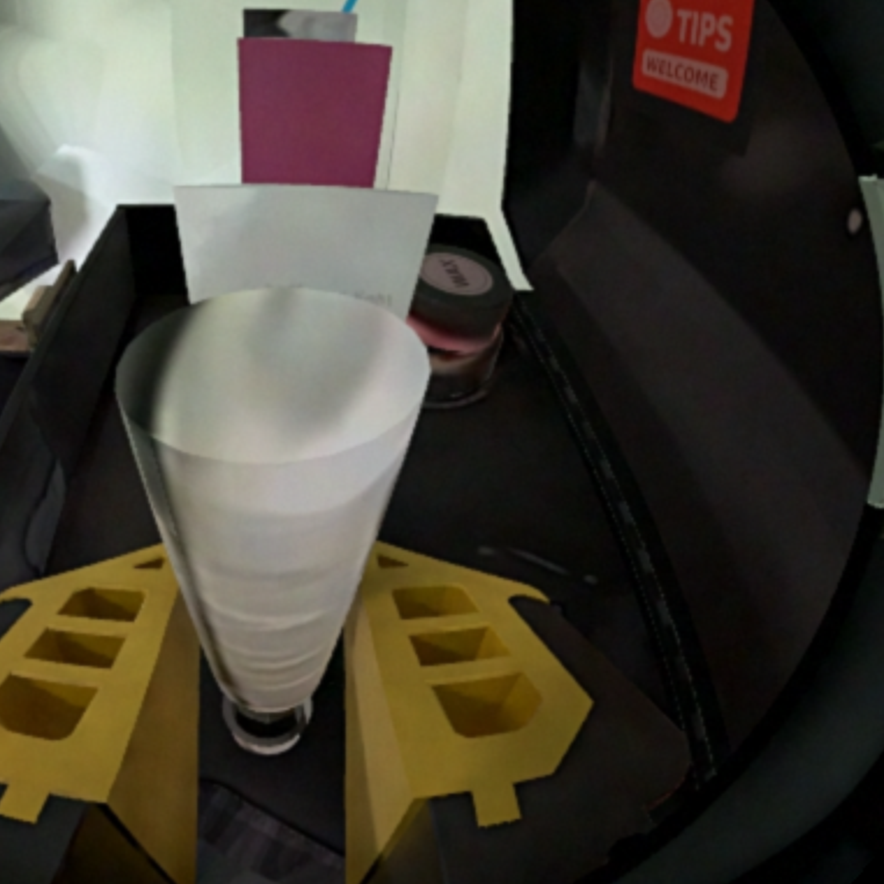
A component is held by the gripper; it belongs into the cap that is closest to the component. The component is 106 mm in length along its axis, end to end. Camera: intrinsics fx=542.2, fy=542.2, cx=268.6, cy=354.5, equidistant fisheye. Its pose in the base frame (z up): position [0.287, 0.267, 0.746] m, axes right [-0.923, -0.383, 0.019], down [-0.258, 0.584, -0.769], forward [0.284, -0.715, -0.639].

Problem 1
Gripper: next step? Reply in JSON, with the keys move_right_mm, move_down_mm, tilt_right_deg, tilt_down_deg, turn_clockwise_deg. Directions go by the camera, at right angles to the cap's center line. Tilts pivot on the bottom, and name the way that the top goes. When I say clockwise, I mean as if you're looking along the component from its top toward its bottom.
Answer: {"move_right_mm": 0.1, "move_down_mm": 1.8, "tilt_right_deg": 0, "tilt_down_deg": 3, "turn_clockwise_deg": 0}

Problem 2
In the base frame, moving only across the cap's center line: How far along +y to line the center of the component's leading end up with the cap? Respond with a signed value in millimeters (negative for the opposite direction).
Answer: +1.6

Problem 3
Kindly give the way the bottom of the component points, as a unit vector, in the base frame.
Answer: [-0.03, 0.04, -1.00]

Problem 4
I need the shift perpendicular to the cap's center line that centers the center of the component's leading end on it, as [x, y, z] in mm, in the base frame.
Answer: [-0.8, 1.6, 0.0]

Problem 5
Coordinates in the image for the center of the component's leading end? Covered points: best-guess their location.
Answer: (266, 692)

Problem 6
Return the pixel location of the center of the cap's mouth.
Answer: (266, 706)

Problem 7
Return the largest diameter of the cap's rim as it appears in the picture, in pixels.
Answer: 71 px

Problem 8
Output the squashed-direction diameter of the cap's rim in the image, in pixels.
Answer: 64 px

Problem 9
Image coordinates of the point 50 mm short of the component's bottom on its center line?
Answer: (269, 610)

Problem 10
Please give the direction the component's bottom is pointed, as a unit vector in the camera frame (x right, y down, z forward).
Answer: [-0.01, 0.80, 0.60]

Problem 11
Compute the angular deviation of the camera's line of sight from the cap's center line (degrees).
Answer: 13°

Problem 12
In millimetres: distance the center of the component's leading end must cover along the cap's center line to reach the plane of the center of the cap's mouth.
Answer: Can't tell exactly from nearly end-on: about 0 to 15 mm. A look from the side would help.

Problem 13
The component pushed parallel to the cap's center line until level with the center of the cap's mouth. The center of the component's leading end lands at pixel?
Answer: (266, 699)
